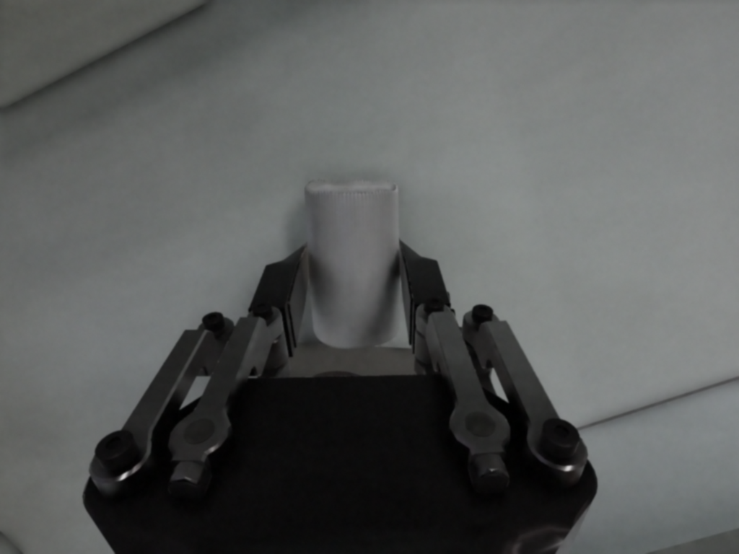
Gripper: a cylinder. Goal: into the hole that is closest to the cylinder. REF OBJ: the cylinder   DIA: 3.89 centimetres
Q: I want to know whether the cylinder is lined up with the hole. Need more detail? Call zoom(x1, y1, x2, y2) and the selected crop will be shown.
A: zoom(50, 100, 470, 520)
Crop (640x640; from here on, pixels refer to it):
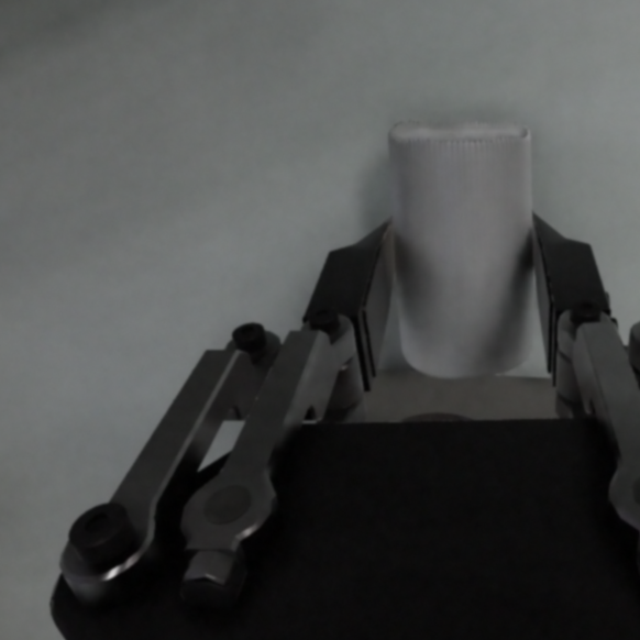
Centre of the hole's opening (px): (439, 451)
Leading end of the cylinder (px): (467, 350)
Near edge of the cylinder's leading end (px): (466, 383)
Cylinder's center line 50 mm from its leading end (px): (460, 179)
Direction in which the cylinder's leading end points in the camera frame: [0.03, 0.94, 0.34]
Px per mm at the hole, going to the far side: 2.1
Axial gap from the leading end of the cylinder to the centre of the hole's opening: 31 mm
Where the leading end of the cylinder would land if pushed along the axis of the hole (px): (461, 439)
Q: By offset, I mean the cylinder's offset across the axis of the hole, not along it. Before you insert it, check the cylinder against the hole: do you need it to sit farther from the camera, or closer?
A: Closer
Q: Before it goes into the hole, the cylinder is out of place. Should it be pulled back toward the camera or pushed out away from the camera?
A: Pulled back
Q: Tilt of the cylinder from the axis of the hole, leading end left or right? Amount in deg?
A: Right, 6 degrees
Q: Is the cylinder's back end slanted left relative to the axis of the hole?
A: Yes
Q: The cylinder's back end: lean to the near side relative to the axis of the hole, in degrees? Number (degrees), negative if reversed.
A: -1
